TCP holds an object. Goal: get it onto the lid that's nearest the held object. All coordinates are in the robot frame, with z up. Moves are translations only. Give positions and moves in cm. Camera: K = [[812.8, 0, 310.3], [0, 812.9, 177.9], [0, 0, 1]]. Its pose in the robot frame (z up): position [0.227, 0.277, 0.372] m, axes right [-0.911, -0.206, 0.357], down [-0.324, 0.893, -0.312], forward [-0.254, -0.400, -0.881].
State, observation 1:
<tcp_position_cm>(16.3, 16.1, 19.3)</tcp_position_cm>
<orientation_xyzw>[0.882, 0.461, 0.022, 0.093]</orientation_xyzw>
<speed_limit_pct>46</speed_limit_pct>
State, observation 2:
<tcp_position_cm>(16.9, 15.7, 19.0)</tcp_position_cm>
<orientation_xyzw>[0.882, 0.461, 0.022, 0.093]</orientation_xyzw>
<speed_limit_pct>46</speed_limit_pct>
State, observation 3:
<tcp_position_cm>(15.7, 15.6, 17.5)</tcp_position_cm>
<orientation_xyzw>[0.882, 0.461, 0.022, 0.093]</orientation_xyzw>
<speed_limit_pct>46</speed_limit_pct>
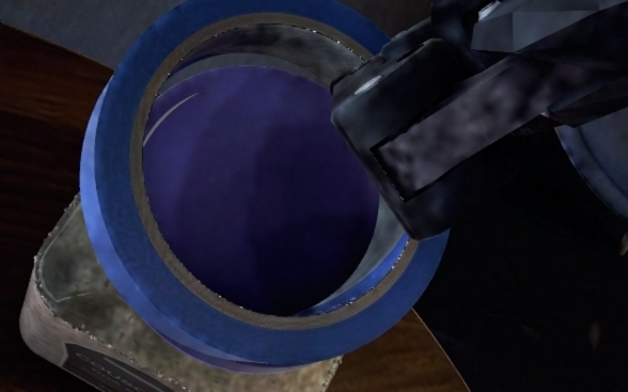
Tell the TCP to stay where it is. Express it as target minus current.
(0.0, 0.0, 0.0)

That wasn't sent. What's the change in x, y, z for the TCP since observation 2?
(-1.2, -0.1, -1.5)
